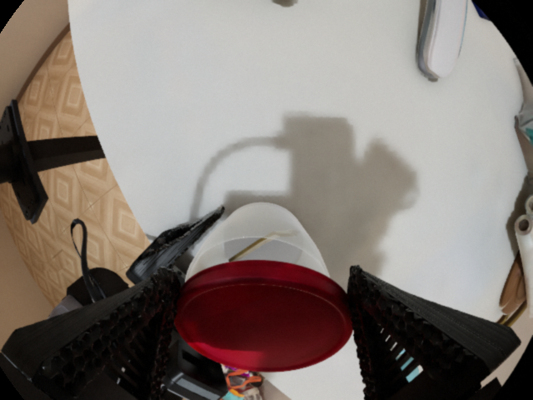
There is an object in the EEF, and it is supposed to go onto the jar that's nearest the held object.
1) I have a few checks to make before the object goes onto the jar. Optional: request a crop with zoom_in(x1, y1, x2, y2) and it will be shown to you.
zoom_in(130, 140, 390, 400)
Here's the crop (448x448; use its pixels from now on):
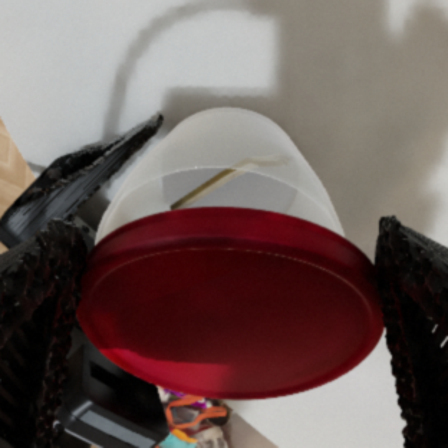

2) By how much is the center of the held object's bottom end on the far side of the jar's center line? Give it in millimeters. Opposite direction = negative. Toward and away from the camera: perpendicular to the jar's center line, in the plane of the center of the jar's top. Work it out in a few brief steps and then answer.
Leading end at (229, 320), jar at (219, 280)
Gap along the axis ≈ 15.0 mm
Pushed straight on, it lands at (230, 289)
Its miss has a component of 8.4 px farther from the camera
Scale that way ≈ 1.99 px/mm
Offset = 8.4 / 1.99 = 4.2 mm
=> 4.2

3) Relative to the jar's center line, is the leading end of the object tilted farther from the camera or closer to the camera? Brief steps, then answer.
Leading end at (229, 320)
10 mm back along its center line: (227, 345)
If it were straight, that would be at (228, 343)
The difference has a component of 2.5 px farther from the camera
At about 1.88 px/mm, that's 2.5 / 1.88 = 1.3 mm
Its back end leans asin(1.3 / 10) = 7° that way, so its leading end points closer to the camera
=> closer

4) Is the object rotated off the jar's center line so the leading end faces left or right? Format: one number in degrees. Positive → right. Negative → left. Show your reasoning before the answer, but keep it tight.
Leading end at (229, 320)
10 mm back along its center line: (227, 345)
If it were straight, that would be at (228, 343)
The difference has a component of 0.7 px left
At about 3.29 px/mm, that's 0.7 / 3.29 = 0.2 mm
Its back end leans asin(0.2 / 10) = 1° that way, so its leading end points right
=> 1

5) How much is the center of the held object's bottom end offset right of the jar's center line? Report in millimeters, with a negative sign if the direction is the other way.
4.1

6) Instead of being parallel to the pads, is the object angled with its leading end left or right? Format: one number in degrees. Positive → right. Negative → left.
4
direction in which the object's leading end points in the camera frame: [0.05, -0.39, 0.92]
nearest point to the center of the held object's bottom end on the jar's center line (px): (217, 311)
